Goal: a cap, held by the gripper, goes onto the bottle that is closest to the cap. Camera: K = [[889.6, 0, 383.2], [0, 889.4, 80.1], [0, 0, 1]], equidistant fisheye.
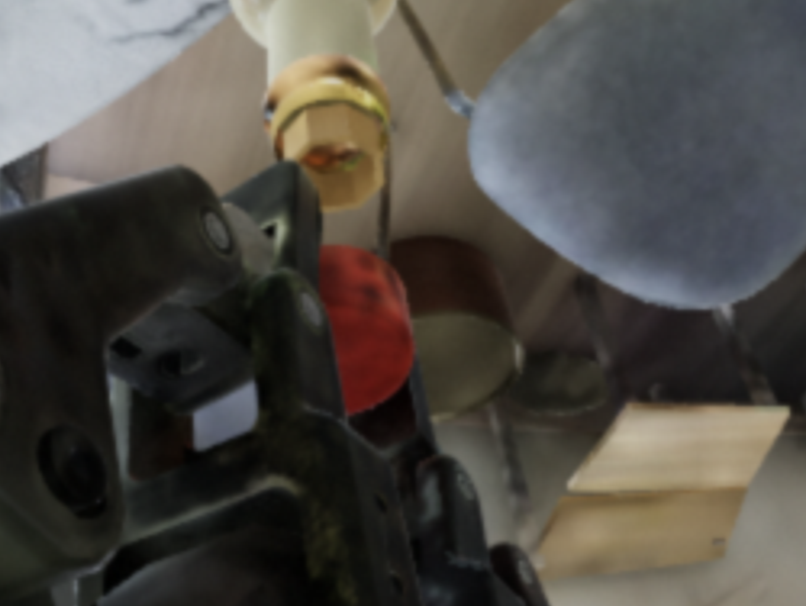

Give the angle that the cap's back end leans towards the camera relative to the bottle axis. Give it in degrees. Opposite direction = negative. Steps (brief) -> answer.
If it were straight, the cap would be seen about 49° from end-on
It's seen about 39° from end-on
Its back end leans 49 - 39 = 10° closer to the camera, so its leading end points farther from the camera
Answer: 10
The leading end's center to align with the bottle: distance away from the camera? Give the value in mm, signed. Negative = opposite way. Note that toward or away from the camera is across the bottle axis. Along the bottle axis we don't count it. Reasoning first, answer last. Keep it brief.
Leading end at (329, 306), bottle at (335, 175)
Gap along the axis ≈ 34.4 mm
Pushed straight on, it lands at (315, 169)
Its miss has a component of 8.5 px closer to the camera
Scale that way ≈ 4.05 px/mm
Offset = 8.5 / 4.05 = 2.1 mm
Answer: 2.1
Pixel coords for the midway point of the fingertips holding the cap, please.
(304, 263)
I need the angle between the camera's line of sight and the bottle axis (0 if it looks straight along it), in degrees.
40 deg
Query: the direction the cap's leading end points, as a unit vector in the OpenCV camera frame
[-0.11, -0.42, 0.90]
